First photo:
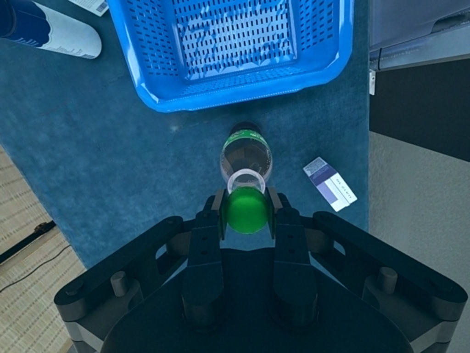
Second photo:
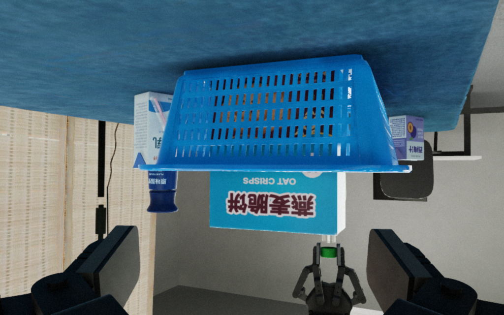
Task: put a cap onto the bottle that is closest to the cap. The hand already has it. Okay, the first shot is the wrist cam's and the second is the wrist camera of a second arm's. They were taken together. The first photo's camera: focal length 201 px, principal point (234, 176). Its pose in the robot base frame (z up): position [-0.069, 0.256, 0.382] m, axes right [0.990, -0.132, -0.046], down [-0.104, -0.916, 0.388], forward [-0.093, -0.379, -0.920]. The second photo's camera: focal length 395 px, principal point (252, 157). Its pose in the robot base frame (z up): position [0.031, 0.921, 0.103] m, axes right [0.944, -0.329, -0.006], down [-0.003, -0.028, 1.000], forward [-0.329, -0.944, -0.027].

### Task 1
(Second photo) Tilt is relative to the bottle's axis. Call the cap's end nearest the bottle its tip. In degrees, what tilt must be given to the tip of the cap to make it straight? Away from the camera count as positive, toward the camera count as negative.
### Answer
-4°
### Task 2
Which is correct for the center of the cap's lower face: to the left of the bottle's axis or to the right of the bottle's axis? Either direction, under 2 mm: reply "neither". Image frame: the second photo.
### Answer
neither
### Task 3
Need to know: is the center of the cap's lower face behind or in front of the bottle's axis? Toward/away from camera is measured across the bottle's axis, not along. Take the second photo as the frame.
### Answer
Behind
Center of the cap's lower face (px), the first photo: (246, 204)
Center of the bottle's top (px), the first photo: (246, 196)
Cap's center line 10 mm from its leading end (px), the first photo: (246, 211)
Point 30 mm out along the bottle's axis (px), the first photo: (246, 217)
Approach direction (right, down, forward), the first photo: [0.05, -0.39, 0.92]
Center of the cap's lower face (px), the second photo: (328, 247)
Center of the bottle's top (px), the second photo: (328, 241)
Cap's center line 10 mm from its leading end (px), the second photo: (328, 253)
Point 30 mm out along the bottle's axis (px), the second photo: (328, 258)
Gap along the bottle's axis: 11.1 mm
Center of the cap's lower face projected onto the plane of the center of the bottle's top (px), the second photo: (328, 241)
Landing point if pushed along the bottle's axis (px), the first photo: (246, 197)
